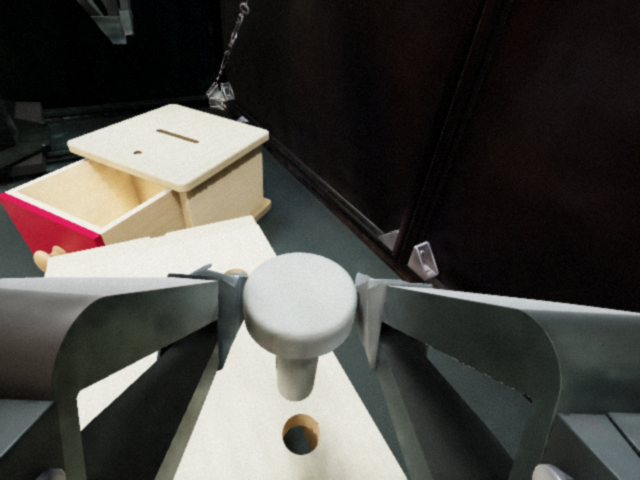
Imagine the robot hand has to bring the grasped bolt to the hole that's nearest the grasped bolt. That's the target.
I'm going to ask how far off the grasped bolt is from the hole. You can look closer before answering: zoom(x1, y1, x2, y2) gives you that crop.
zoom(190, 260, 390, 460)
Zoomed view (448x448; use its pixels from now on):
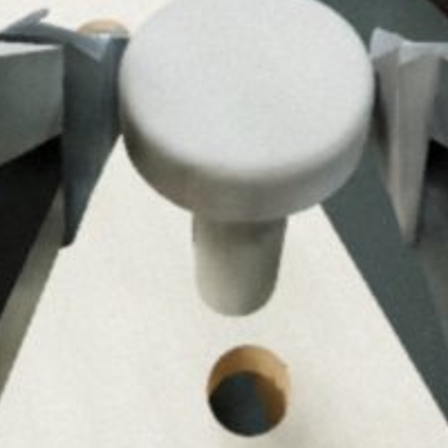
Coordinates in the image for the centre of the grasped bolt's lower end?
(236, 277)
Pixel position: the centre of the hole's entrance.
(249, 388)
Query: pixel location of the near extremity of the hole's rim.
(244, 436)
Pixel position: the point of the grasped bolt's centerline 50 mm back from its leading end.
(247, 88)
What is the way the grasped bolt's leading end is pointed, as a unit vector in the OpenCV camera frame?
[-0.08, 0.77, 0.63]
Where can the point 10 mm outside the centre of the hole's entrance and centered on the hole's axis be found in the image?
(252, 366)
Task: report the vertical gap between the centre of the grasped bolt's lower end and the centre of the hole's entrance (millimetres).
21.0 mm
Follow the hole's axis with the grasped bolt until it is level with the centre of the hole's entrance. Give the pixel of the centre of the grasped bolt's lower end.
(231, 330)
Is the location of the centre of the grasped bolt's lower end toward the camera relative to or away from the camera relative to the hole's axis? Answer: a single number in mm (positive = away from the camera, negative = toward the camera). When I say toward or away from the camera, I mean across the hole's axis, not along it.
10.0
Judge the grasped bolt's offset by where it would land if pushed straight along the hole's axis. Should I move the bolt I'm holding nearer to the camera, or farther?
I should move it nearer.
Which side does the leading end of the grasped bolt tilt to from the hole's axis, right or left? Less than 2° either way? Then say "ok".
ok
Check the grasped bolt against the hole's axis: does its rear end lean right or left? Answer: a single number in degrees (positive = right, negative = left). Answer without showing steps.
-1
